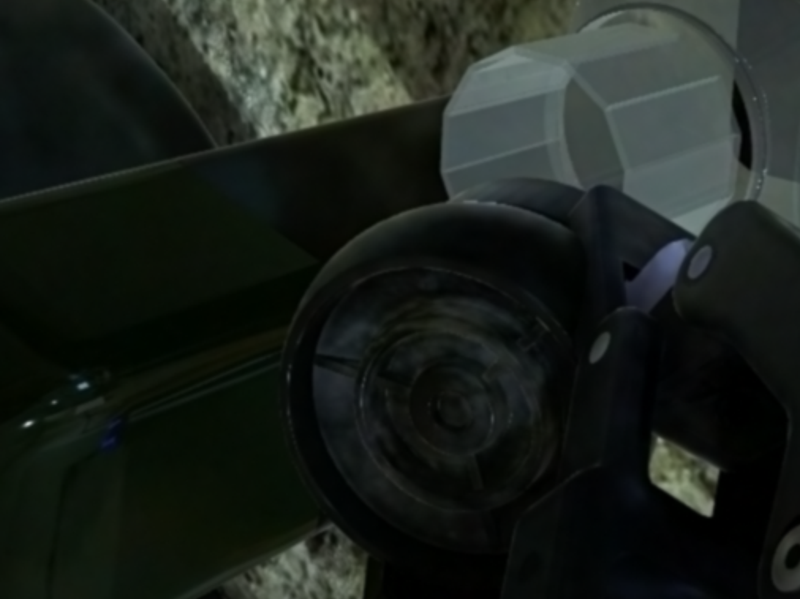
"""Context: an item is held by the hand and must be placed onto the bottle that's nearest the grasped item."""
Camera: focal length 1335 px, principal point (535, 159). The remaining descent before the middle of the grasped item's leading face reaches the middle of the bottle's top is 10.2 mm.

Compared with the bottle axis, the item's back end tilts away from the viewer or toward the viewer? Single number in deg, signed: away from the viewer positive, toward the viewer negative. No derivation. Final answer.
-18.4
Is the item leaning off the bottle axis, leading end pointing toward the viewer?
no
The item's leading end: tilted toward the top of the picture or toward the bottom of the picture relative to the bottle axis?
up
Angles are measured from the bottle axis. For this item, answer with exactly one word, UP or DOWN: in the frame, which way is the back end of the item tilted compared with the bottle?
DOWN
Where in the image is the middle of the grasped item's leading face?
(537, 321)
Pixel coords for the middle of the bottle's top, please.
(530, 171)
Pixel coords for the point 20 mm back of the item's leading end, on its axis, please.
(490, 370)
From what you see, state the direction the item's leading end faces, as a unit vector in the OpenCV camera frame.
[0.33, -0.24, 0.91]
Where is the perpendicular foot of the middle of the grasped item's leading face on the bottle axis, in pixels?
(488, 184)
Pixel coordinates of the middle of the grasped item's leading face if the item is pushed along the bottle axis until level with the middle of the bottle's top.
(577, 303)
